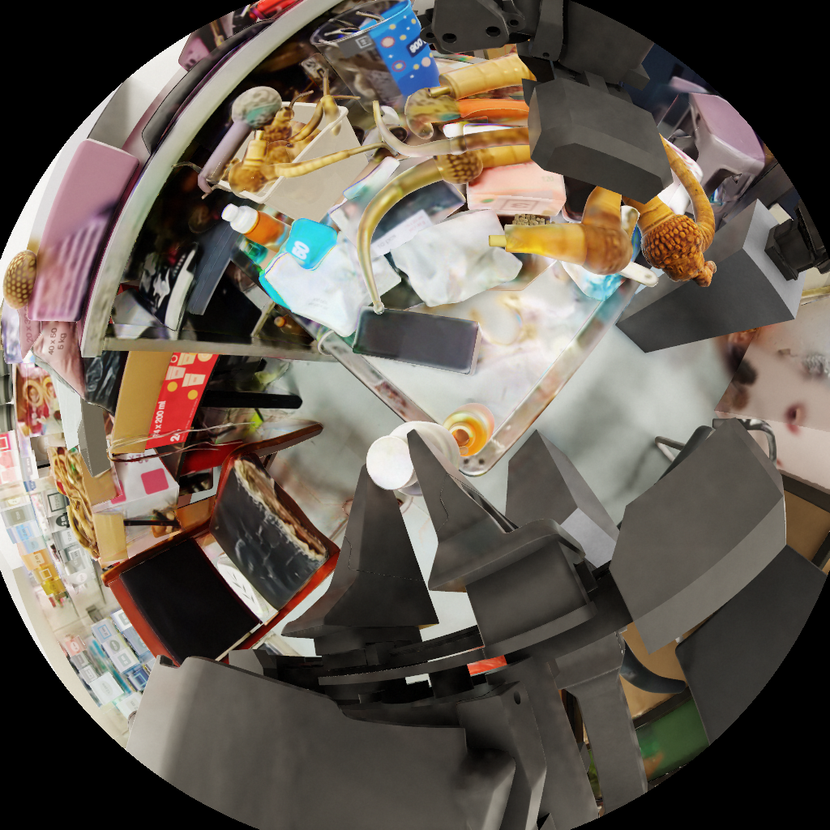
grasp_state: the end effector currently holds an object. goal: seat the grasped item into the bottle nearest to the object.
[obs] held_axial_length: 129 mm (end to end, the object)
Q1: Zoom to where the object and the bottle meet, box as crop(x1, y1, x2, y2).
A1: crop(430, 400, 530, 500)
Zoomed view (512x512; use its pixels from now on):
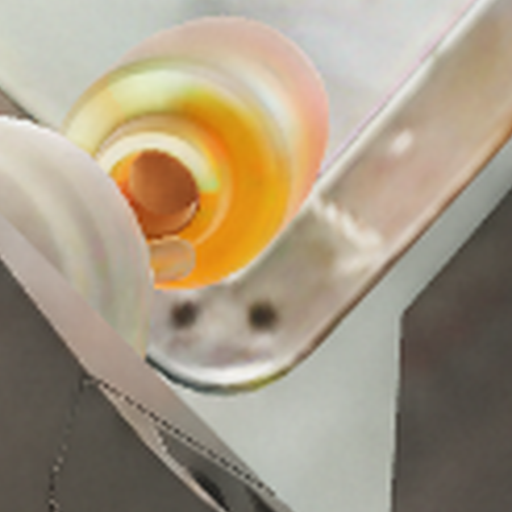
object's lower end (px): x=176, y=257
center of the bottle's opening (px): x=150, y=194
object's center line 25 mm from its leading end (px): x=132, y=264
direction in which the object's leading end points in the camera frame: [0.40, 0.07, 0.91]
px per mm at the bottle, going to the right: 6.3
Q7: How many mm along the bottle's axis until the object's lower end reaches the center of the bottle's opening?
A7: Unclear when looking along the axis: about 0 to 11 mm. A look from the side would settle it.
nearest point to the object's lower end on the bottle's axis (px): x=146, y=199
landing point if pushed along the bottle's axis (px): x=180, y=252
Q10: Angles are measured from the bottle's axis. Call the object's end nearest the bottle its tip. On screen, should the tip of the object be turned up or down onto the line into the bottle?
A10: up
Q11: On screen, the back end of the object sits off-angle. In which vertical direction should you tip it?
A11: Down
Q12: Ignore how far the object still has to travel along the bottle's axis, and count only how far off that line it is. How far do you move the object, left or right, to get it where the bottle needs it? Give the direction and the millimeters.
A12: 5.0 mm left
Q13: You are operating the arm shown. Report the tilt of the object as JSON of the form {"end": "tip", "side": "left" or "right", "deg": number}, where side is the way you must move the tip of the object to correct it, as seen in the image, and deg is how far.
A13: {"end": "tip", "side": "left", "deg": 6}
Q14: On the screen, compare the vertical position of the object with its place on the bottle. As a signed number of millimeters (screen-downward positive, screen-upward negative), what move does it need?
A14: -9.1 mm
